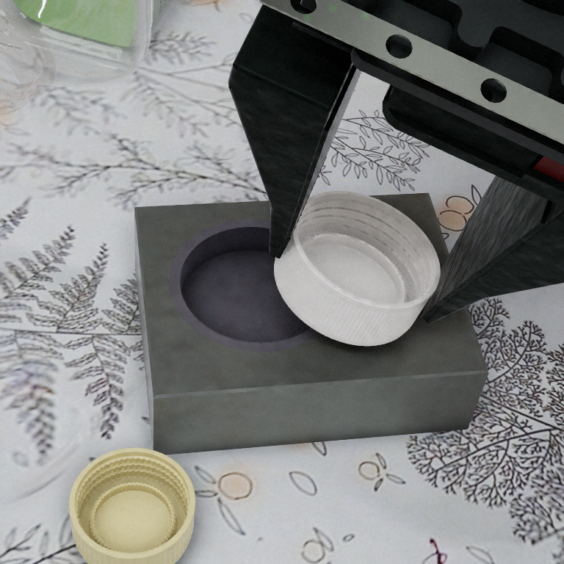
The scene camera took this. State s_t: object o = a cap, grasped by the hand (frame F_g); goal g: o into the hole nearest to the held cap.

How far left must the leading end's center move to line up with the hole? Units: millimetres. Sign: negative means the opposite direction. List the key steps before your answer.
Leading end at [343, 289], hole at [256, 282]
Gap along the axis ≈ 7.4 mm
Pushed straight in, it lands at [339, 307]
Its miss has a component of 86.2 px right
Scale that way ≈ 3.74 px/mm
Offset = 86.2 / 3.74 = 23.0 mm
Answer: 23.0
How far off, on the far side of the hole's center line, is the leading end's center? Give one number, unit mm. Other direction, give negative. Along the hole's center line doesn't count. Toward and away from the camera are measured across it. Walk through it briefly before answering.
Leading end at [343, 289], hole at [256, 282]
Gap along the axis ≈ 7.4 mm
Pushed straight in, it lands at [339, 307]
Its miss has a component of 12.5 px closer to the camera
Scale that way ≈ 2.84 px/mm
Offset = 12.5 / 2.84 = 4.4 mm
Answer: -4.4
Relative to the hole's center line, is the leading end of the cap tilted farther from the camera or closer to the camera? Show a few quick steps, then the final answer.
Leading end at [343, 289]
10 mm back along its center line: [357, 263]
If it were straight, that would be at [348, 264]
The difference has a component of 2.7 px farther from the camera
At about 2.89 px/mm, that's 2.7 / 2.89 = 0.9 mm
Its top leans asin(0.9 / 10) = 5° that way, so its leading end points closer to the camera
Answer: Closer
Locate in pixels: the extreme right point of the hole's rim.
[331, 293]
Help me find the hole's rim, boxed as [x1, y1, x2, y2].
[180, 227, 331, 342]
